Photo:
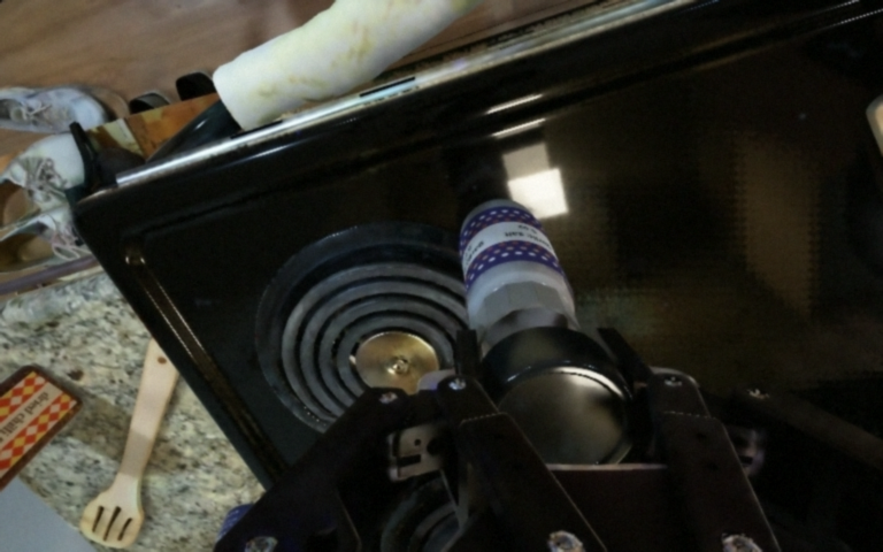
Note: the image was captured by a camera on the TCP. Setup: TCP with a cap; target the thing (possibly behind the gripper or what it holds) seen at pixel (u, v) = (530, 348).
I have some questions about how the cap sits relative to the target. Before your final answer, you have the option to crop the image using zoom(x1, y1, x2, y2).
zoom(410, 240, 640, 470)
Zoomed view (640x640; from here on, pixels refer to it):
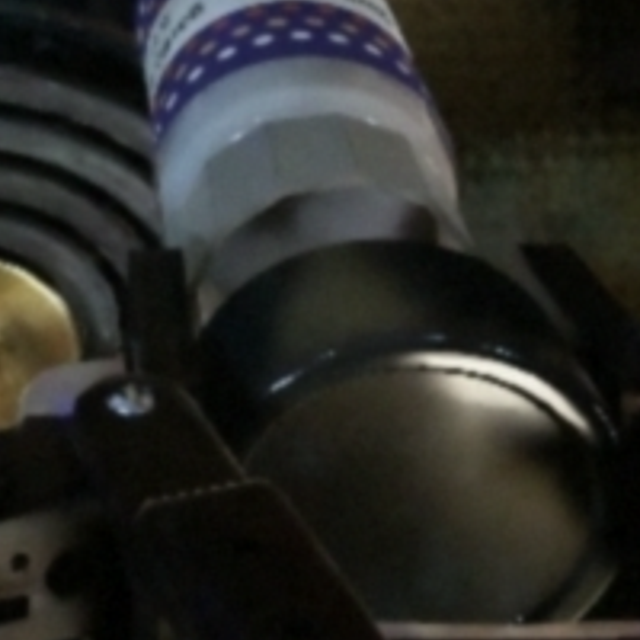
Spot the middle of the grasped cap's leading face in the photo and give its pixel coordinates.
[370, 401]
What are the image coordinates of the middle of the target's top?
[333, 300]
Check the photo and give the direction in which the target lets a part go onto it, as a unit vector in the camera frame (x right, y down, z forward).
[0.00, -0.47, 0.88]
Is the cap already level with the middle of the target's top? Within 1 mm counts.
No
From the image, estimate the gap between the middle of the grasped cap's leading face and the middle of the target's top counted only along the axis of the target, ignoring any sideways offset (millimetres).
23 mm
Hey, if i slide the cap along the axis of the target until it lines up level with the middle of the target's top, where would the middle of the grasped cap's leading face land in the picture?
[336, 281]
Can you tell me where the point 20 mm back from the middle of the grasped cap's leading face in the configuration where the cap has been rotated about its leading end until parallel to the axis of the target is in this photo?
[408, 533]
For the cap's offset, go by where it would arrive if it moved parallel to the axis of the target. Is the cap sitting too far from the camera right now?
No
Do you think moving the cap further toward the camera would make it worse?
Yes
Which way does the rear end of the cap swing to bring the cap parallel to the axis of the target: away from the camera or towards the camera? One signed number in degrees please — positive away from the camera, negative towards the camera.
6
